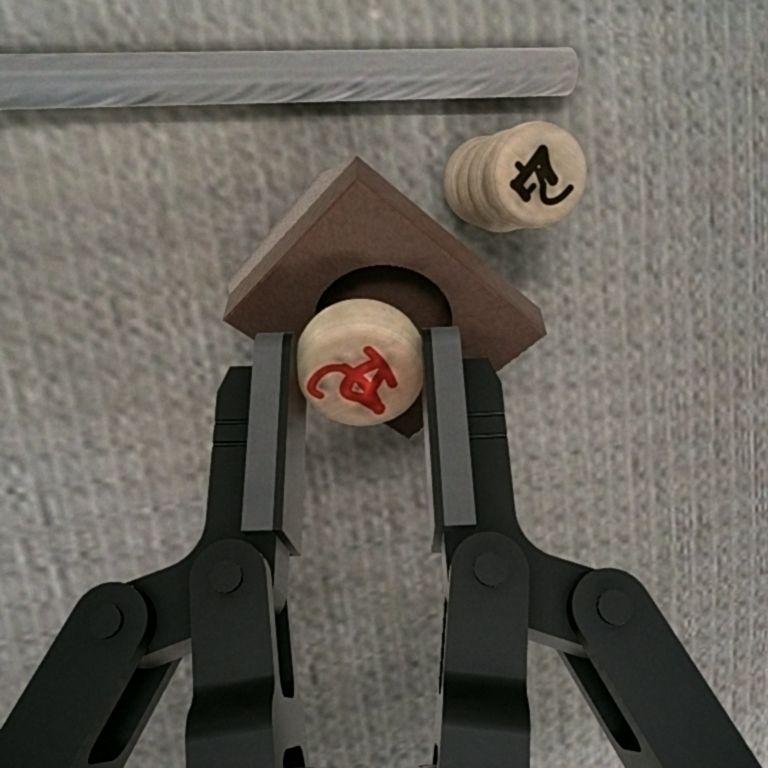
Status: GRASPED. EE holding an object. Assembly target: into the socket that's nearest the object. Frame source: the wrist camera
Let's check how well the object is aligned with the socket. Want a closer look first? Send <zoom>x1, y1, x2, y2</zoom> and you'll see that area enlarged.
<zoom>200, 70, 570, 440</zoom>
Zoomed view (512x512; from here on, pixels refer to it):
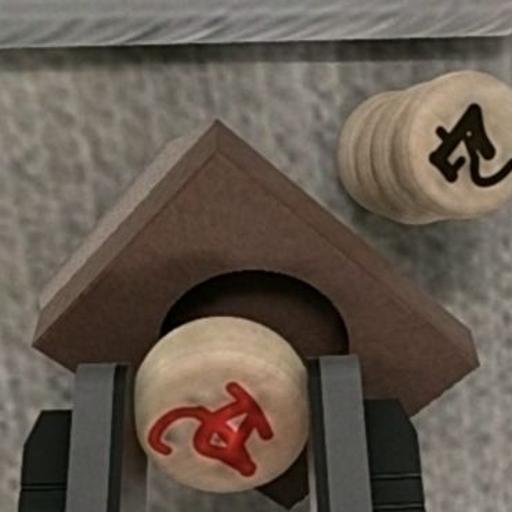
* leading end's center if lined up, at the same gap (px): (253, 415)
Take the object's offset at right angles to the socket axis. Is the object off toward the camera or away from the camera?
toward the camera
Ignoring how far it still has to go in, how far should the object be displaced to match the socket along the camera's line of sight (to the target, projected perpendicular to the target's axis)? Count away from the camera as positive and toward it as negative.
+5.8 mm
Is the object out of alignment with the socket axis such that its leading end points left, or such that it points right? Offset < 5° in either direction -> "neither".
neither
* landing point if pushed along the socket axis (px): (226, 321)
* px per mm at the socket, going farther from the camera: 5.0
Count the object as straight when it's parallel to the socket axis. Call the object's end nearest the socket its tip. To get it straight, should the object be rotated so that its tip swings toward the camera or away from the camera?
Toward the camera
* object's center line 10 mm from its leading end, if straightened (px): (222, 429)
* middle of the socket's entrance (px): (253, 351)
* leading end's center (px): (223, 383)
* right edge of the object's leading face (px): (306, 385)
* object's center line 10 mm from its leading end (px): (222, 425)
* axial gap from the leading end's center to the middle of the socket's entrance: 15.5 mm
